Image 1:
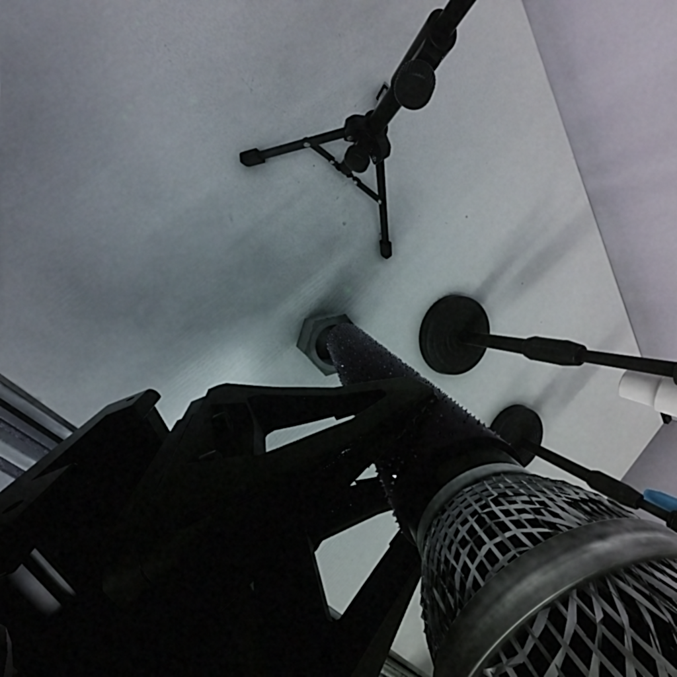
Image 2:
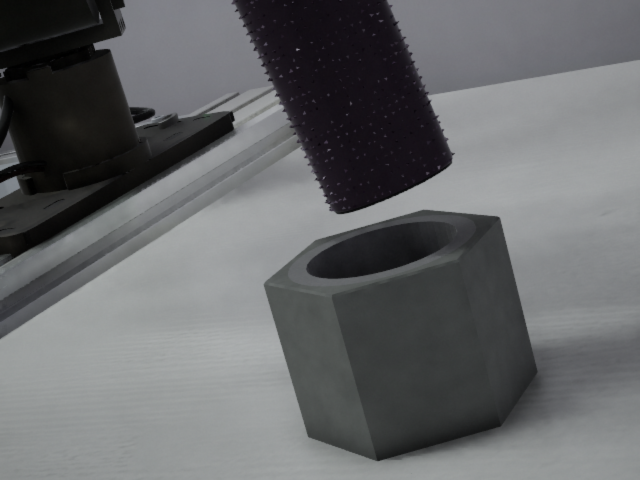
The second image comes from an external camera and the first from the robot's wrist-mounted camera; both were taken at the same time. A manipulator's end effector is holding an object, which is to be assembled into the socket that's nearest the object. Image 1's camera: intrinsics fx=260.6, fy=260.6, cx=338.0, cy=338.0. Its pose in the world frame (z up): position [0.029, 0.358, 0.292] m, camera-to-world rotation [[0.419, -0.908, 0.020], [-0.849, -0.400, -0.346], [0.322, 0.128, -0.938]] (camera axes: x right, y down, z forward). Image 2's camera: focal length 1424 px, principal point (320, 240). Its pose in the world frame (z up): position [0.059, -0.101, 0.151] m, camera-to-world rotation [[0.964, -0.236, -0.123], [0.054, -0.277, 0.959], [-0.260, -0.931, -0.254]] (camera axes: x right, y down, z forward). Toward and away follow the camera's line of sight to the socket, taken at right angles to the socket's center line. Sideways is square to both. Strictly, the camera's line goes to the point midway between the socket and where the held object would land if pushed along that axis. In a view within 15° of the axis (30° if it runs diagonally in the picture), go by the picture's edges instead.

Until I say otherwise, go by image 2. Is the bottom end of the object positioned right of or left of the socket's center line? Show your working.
Leading end at (394, 187), socket at (381, 249)
Gap along the axis ≈ 15.8 mm
Pushed straight in, it lands at (408, 243)
Its miss has a component of 28.2 px right
Scale that way ≈ 3.72 px/mm
Offset = 28.2 / 3.72 = 7.6 mm
Answer: right

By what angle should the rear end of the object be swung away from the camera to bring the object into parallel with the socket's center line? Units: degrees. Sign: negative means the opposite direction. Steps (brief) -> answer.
If it were straight, the object would be seen about 77° from end-on
It's seen about 83° from end-on
Its rear end leans 83 - 77 = 6° away from the camera, so its leading end points toward the camera
Answer: -6

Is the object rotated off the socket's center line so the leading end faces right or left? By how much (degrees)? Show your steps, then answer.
Leading end at (394, 187)
50 mm back along its center line: (316, 13)
If it were straight, that would be at (346, 4)
The difference has a component of 30.9 px left
At about 3.87 px/mm, that's 30.9 / 3.87 = 8.0 mm
Its rear end leans asin(8.0 / 50) = 9° that way, so its leading end points right
Answer: right, 9°

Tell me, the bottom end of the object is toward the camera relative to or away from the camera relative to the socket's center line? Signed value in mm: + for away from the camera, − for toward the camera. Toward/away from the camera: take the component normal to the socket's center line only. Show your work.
Image 2: leading end at (394, 187), socket at (381, 249)
Image 1: leading end at (344, 340), socket at (335, 345)
Let g be the gap along the axis, d the offset away from image 2's camera, and s the offset to the right in image 2
s ≈ 7.6 mm
In image 2 it looks 14.9 mm out along the axis: 0.96 g + 0.27 d = 14.9
In image 1 it looks 6.0 mm out along the axis: 0.35 g - 0.93 d - 0.09 s = 6.0
Solving: g = 15.9 mm, d = -1.2 mm
Answer: -1.2

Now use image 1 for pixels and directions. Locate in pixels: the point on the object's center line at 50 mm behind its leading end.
(357, 357)

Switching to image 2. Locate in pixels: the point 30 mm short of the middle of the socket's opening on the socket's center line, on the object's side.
(352, 143)

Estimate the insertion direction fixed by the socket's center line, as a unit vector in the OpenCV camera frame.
[0.26, 0.93, 0.25]

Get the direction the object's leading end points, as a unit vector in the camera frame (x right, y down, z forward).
[0.41, 0.90, 0.14]

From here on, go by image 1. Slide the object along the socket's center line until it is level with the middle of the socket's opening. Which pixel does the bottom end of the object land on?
(339, 338)
